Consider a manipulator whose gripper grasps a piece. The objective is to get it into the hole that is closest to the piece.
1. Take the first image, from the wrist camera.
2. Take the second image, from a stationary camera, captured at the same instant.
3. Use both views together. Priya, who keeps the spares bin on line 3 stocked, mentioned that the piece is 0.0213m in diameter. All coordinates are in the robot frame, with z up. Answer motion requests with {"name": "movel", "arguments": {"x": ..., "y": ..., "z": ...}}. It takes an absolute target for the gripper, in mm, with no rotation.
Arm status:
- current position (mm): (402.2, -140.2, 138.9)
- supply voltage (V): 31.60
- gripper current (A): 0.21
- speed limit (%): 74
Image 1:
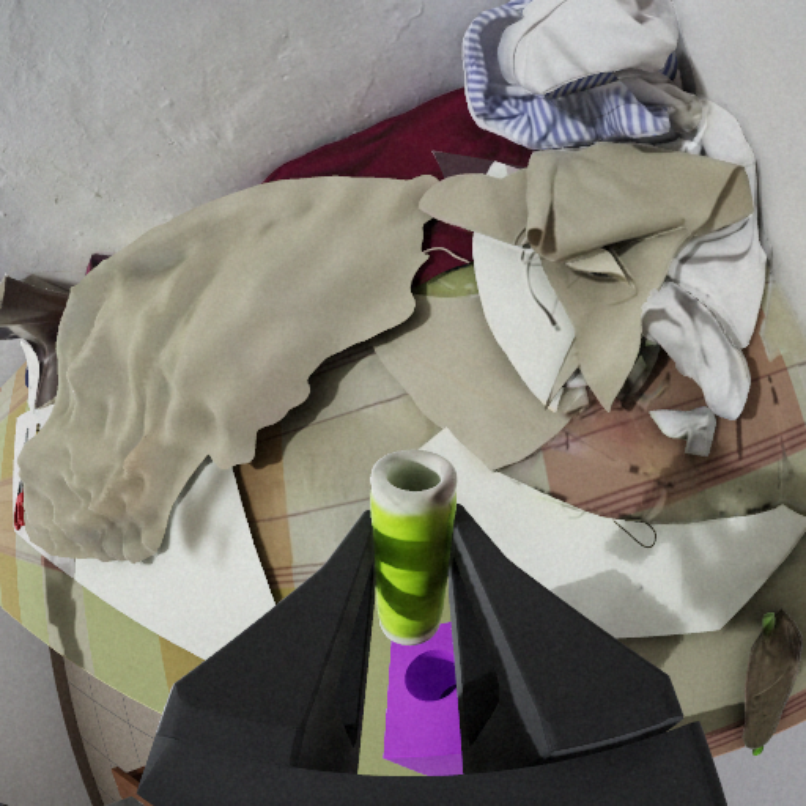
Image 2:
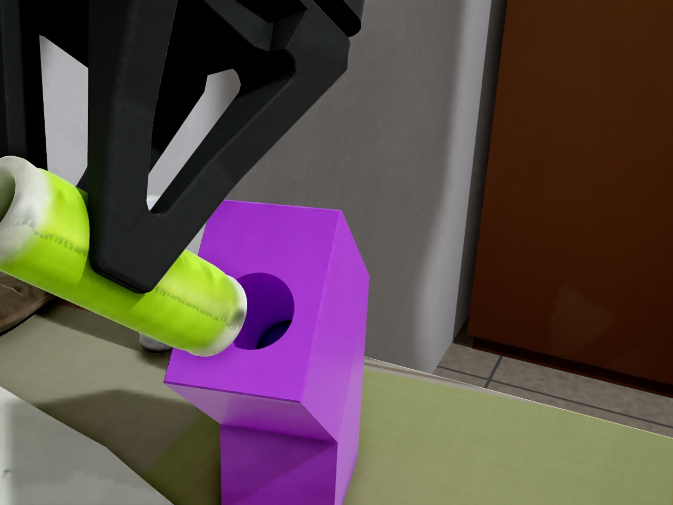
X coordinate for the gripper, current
402.2 mm

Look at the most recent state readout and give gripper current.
0.21 A
